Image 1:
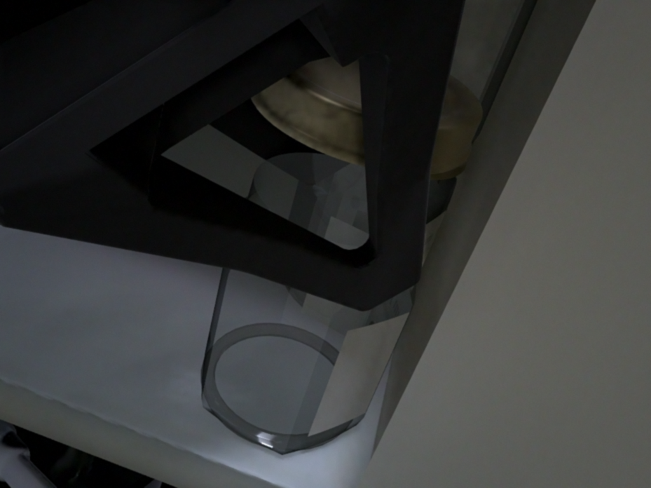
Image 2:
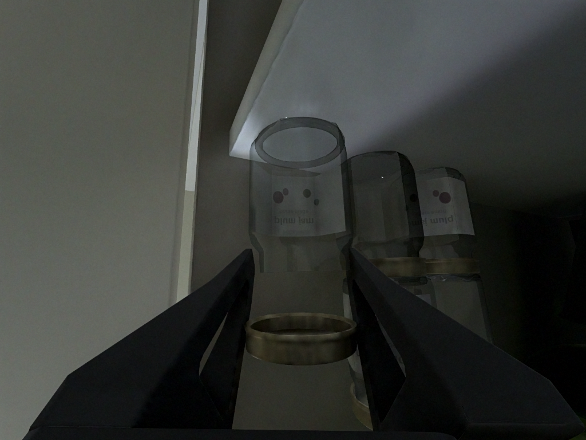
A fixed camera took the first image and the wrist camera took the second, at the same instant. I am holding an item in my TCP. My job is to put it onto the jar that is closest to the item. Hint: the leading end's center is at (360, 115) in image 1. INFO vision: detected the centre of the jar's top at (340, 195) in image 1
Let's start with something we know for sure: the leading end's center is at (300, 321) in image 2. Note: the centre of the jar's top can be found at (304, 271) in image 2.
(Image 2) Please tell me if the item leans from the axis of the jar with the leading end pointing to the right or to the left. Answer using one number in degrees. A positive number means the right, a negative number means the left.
1

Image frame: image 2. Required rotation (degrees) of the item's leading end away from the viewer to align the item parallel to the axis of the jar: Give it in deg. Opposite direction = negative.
0

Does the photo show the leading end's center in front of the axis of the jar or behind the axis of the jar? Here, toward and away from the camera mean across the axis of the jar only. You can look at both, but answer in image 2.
in front

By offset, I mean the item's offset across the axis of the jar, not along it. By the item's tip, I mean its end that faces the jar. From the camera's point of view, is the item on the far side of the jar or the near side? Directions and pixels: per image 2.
The near side
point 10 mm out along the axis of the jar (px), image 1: (352, 157)
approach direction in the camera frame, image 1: [-0.26, 0.80, 0.54]
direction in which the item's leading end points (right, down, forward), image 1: [-0.26, 0.79, 0.55]
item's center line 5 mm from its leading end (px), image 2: (300, 333)
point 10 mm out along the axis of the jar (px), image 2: (305, 293)
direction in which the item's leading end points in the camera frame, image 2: [0.00, -0.98, 0.21]
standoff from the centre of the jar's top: 21 mm
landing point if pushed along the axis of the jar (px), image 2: (299, 271)
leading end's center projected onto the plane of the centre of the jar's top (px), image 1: (334, 200)

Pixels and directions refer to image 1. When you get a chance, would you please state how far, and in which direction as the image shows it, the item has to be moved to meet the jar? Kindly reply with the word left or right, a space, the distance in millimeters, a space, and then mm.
right 1 mm

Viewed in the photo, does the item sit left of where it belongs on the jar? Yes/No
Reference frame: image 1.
Yes
